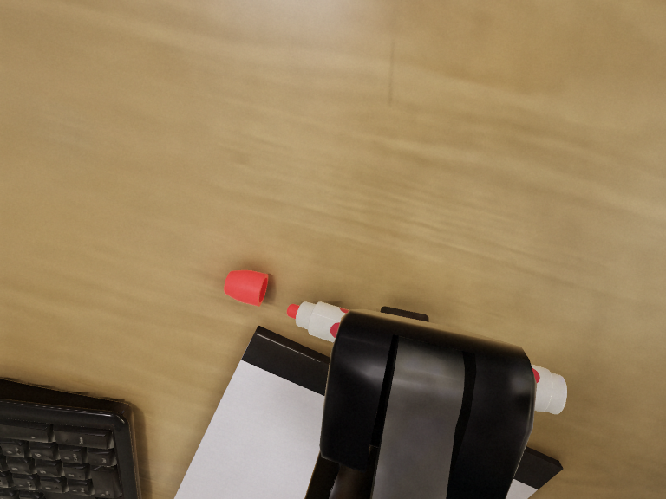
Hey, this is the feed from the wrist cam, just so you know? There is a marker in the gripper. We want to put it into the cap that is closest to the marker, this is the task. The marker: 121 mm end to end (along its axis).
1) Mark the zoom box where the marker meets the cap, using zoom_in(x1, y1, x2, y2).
zoom_in(190, 240, 340, 390)
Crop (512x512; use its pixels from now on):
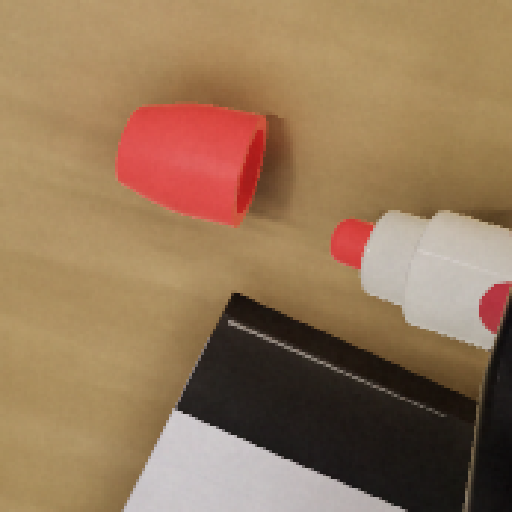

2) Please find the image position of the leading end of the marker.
(336, 237)

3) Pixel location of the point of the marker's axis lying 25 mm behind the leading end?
(490, 286)

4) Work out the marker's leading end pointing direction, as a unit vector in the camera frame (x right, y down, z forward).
[-0.92, -0.22, 0.31]

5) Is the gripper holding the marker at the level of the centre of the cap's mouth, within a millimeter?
no

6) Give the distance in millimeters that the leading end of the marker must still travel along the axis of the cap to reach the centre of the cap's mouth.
15.7 mm

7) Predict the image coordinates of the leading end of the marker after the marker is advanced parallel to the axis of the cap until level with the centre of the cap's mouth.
(235, 214)

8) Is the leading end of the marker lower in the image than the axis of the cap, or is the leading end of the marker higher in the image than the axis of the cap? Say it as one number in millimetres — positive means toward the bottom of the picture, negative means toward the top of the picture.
+6.8

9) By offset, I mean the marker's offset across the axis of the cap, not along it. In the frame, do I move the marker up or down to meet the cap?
up

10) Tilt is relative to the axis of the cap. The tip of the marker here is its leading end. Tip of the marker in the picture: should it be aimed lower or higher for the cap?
lower

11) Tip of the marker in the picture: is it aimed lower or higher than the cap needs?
higher

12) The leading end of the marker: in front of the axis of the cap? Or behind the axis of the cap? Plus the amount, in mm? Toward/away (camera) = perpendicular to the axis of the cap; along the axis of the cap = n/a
Hard to tell from this view: somewhere between 10.0 mm in front and 1.0 mm behind. A closer look or another angle would help.

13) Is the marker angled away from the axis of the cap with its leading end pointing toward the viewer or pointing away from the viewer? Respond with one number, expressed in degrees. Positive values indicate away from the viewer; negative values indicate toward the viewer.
+18
